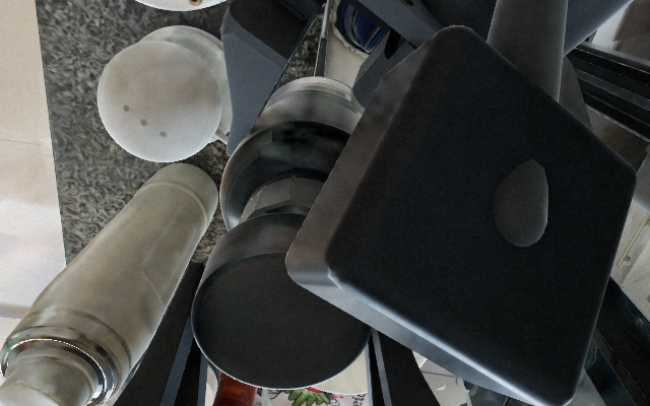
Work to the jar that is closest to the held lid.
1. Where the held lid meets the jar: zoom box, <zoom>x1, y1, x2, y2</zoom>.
<zoom>200, 90, 470, 360</zoom>
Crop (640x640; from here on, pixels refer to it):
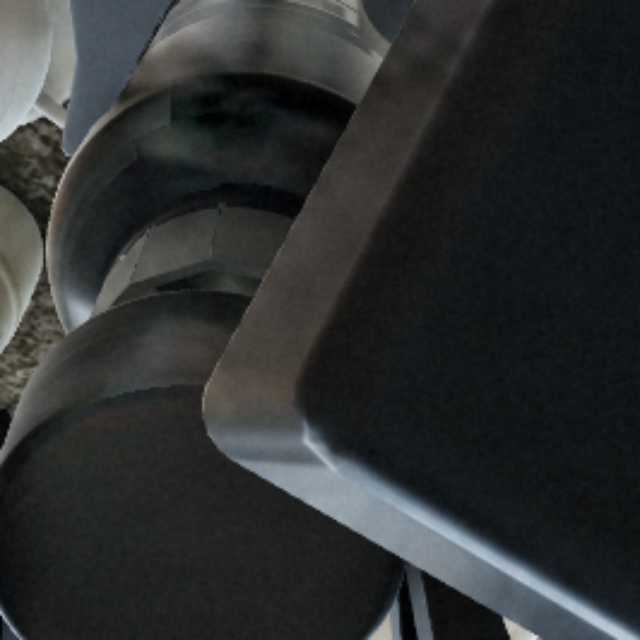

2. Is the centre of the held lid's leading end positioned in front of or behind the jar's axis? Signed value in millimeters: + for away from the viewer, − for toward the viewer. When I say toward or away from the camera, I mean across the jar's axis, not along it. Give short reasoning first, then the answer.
Leading end at (205, 450), jar at (228, 400)
Gap along the axis ≈ 8.7 mm
Pushed straight on, it lands at (211, 409)
Its miss has a component of 11.2 px away from the viewer
Scale that way ≈ 6.22 px/mm
Offset = 11.2 / 6.22 = 1.8 mm
Answer: 1.8

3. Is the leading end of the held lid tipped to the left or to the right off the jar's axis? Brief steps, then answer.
Leading end at (205, 450)
20 mm back along its center line: (197, 564)
If it were straight, that would be at (186, 565)
The difference has a component of 10.6 px to the right
At about 9.28 px/mm, that's 10.6 / 9.28 = 1.1 mm
Its tail end leans asin(1.1 / 20) = 3° that way, so its leading end points to the left
Answer: Left

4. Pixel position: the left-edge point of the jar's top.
(73, 377)

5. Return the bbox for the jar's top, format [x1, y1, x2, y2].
[73, 264, 382, 518]
